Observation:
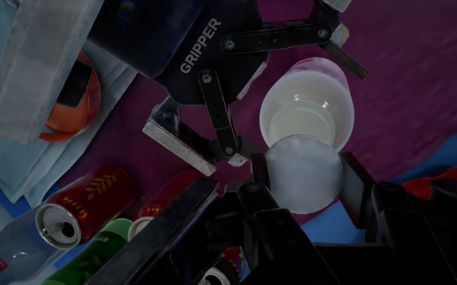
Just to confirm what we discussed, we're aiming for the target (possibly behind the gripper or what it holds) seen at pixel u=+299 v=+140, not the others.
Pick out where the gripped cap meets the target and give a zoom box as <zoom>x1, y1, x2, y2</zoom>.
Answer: <zoom>200, 80, 380, 260</zoom>
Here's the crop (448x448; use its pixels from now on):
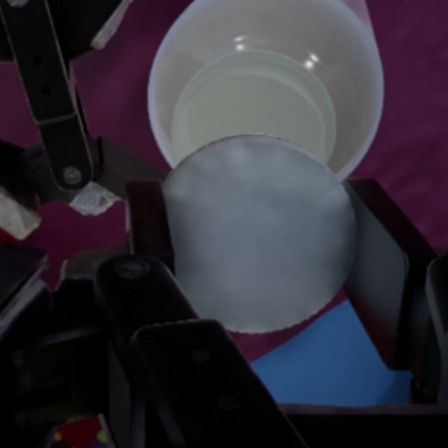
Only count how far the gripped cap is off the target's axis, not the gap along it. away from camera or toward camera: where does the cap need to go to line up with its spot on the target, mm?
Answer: toward camera, 8.5 mm
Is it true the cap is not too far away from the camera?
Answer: No
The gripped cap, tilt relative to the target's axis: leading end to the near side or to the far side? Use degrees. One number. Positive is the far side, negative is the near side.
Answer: 8
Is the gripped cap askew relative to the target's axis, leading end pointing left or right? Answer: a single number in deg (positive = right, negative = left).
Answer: -11
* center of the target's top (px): [246, 149]
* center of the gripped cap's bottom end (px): [247, 225]
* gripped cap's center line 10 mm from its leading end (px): [254, 240]
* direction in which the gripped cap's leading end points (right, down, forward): [0.06, -0.21, 0.97]
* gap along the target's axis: 23.5 mm
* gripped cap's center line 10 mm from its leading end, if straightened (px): [243, 244]
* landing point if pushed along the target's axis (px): [254, 186]
